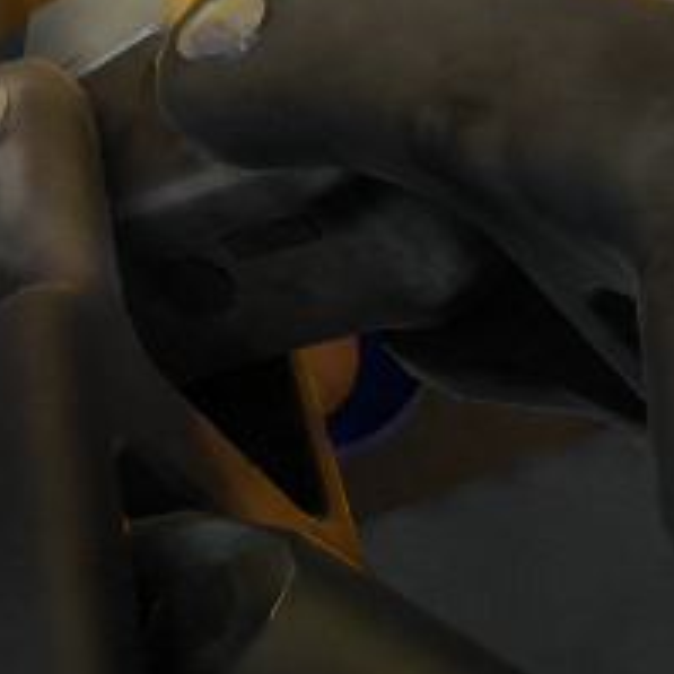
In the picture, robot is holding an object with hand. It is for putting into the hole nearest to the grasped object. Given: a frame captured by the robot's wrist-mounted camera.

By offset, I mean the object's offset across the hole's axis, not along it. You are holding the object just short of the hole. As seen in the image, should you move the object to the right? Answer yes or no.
Yes
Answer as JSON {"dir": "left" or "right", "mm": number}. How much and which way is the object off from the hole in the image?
{"dir": "left", "mm": 3.2}
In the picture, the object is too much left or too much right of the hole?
Too much left
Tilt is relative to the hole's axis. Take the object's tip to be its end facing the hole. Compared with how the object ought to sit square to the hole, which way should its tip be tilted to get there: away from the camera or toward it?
Toward it
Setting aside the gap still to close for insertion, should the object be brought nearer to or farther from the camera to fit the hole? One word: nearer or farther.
farther
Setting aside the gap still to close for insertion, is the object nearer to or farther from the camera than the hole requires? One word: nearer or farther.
nearer
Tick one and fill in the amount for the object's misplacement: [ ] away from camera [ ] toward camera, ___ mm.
Toward camera, 4.0 mm
